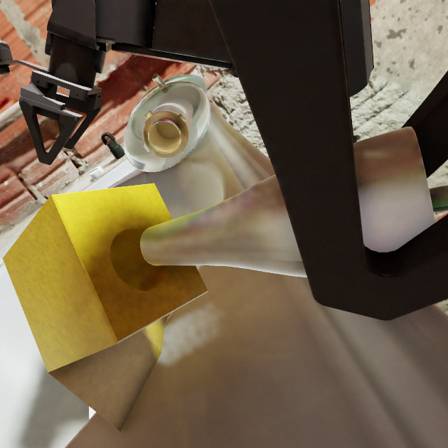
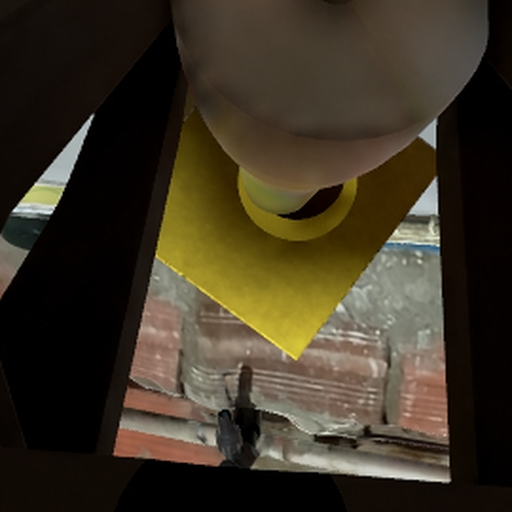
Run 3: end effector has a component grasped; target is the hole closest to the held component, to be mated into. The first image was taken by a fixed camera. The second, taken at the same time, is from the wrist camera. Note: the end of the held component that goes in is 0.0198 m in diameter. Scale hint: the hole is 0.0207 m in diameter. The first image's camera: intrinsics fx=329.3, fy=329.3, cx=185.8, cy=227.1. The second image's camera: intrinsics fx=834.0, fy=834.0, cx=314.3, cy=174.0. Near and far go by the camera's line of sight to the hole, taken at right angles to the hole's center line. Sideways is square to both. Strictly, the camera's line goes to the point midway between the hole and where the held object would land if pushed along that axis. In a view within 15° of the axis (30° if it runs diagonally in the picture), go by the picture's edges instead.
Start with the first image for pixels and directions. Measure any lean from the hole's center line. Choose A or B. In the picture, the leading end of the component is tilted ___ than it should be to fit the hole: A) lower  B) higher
B
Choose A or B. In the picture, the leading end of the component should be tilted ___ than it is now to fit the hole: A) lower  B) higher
A
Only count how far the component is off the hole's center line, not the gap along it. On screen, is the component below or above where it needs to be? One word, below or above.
above
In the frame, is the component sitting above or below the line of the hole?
Above
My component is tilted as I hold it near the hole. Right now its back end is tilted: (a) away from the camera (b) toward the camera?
a
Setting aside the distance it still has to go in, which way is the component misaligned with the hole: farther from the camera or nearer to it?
Farther
